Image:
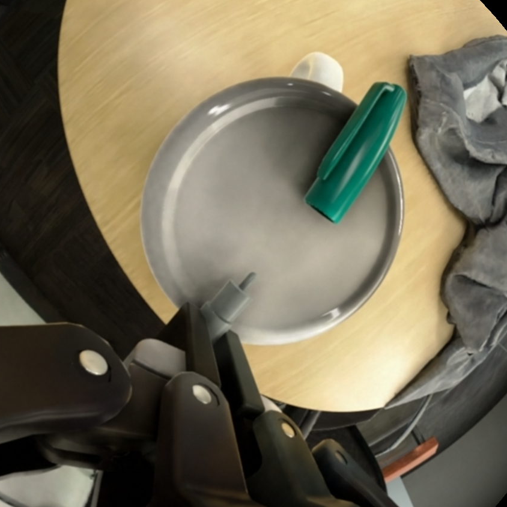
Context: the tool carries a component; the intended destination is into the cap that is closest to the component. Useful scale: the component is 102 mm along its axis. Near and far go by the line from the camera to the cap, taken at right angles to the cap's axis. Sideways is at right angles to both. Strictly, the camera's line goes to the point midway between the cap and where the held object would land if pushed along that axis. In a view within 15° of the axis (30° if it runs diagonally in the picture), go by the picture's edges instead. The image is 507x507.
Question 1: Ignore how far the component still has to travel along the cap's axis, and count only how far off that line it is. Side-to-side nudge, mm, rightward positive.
5 mm
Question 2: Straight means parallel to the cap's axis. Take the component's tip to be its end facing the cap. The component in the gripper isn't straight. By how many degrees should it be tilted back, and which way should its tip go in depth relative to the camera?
11°, tip toward the camera
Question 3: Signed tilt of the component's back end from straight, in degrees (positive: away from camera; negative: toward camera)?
-11°
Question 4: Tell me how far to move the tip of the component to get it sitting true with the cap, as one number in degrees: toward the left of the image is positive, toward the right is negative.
3°
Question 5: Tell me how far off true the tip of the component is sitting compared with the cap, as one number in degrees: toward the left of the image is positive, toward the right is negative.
-3°
